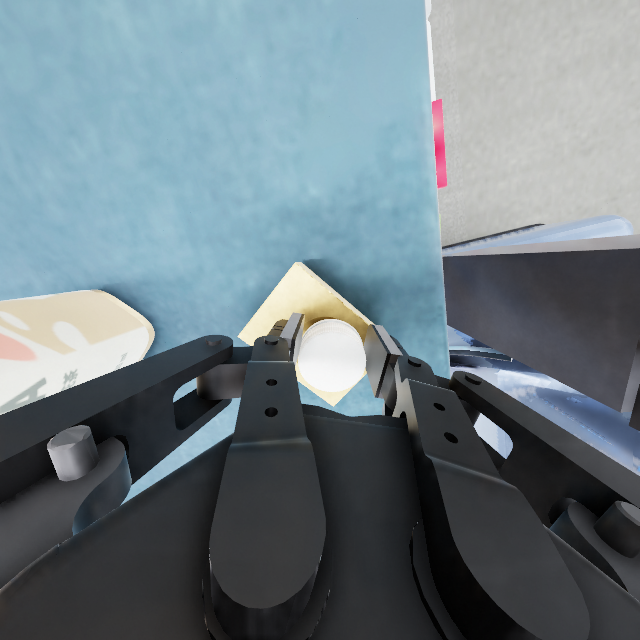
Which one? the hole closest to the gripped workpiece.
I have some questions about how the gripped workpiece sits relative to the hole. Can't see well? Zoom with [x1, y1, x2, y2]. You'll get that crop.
[260, 260, 420, 420]
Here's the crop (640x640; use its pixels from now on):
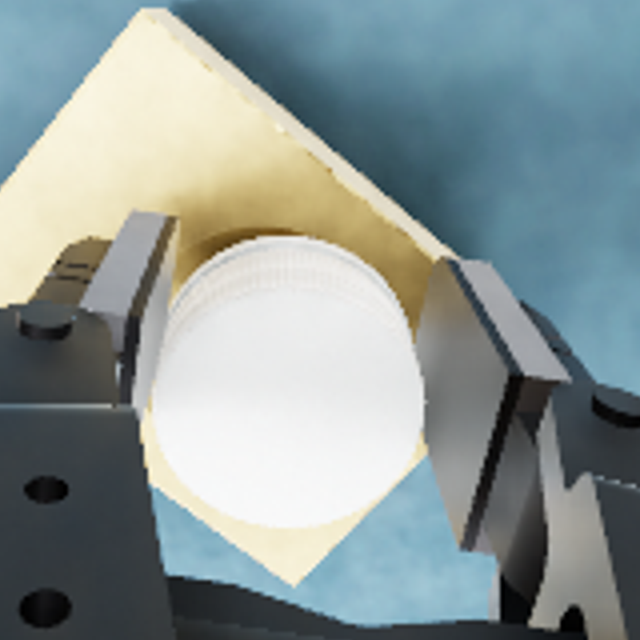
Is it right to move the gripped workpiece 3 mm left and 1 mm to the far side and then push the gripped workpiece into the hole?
Yes. It's already straight, so go ahead.
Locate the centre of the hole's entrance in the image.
(262, 354)
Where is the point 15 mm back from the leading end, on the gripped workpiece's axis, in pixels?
(287, 400)
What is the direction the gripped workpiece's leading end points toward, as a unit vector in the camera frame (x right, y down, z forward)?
[0.02, -0.29, 0.96]
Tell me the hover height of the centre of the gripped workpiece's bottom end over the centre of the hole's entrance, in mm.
3 mm
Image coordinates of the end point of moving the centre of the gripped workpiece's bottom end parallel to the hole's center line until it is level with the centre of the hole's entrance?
(283, 345)
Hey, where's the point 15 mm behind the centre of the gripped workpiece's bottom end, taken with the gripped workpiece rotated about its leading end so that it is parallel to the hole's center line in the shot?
(289, 397)
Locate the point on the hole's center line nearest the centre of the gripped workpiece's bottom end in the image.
(262, 363)
